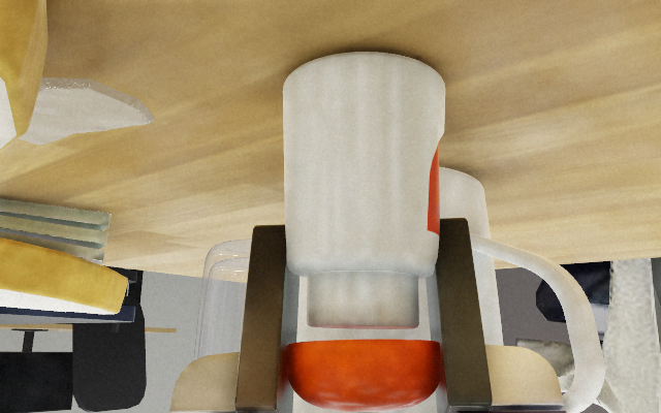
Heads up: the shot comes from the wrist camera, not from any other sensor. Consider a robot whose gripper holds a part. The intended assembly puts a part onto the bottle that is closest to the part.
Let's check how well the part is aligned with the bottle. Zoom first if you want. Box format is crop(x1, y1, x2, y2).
crop(230, 200, 440, 410)
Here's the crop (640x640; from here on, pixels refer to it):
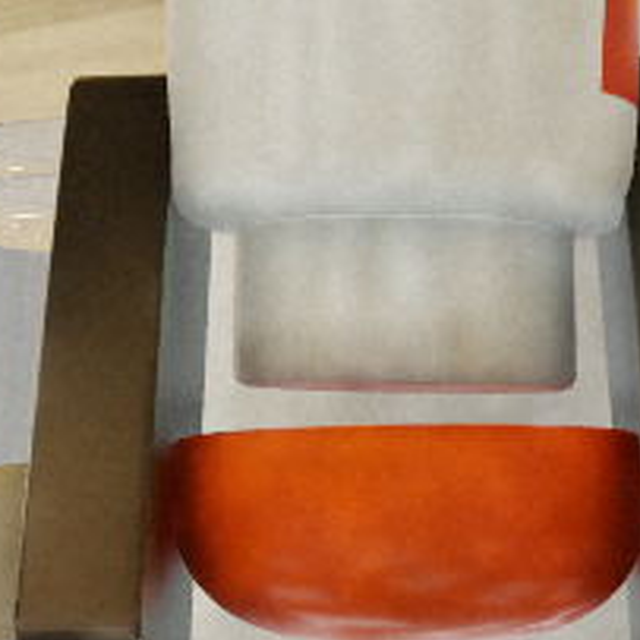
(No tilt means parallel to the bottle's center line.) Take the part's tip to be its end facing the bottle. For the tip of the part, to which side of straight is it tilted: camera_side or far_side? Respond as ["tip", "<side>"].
["tip", "far_side"]
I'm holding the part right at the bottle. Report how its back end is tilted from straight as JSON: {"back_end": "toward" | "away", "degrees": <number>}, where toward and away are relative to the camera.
{"back_end": "toward", "degrees": 3}
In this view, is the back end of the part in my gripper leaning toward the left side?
No
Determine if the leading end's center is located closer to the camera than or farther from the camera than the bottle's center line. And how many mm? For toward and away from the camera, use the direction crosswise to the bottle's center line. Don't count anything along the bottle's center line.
Hard to tell from this view: probably between 23.0 mm closer and 4.0 mm farther. I'd look again from closer, or from another side.
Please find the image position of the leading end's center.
(406, 438)
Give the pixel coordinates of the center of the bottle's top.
(403, 388)
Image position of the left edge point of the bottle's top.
(230, 386)
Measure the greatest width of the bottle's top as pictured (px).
345
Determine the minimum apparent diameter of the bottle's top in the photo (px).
11
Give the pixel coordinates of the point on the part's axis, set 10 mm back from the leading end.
(410, 606)
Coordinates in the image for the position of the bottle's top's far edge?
(403, 393)
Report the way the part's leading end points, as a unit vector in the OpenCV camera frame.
[-0.01, -0.96, 0.29]
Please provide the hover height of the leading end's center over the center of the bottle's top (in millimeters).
3.1
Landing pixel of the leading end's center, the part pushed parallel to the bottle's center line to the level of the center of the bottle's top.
(406, 387)
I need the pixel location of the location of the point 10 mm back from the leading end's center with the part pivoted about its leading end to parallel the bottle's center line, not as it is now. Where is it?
(405, 606)
